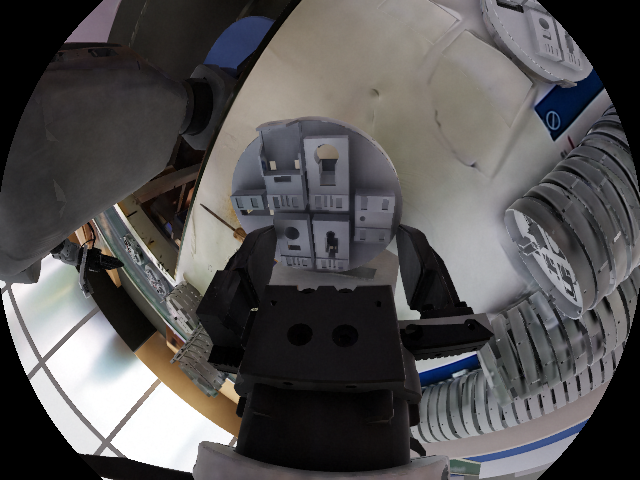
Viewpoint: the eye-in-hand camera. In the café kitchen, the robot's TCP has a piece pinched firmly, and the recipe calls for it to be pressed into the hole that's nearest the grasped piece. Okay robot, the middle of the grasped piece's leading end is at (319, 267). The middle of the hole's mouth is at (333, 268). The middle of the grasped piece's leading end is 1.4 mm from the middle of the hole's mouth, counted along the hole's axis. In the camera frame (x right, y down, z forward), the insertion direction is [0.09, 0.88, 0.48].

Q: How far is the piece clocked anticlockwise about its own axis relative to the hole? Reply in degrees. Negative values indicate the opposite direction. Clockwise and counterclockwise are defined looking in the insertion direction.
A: 11.4

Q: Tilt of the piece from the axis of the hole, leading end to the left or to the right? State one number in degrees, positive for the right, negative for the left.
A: -0.7

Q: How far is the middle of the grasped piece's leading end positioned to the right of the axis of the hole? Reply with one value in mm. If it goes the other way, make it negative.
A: -10.2

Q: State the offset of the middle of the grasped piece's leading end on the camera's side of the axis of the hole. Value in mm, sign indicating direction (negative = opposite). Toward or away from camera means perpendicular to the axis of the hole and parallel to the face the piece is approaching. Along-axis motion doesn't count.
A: -1.6

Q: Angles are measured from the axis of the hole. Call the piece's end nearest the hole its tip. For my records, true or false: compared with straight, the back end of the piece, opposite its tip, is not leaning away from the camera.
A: True

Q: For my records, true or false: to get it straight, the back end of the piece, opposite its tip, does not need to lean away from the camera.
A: False

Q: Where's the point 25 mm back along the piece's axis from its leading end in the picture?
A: (317, 241)

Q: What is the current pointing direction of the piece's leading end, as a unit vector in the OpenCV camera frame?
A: [0.07, 0.79, 0.62]

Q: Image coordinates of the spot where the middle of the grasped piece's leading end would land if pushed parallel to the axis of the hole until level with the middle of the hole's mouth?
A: (320, 268)

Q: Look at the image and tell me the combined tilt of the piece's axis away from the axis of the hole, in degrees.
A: 9.6
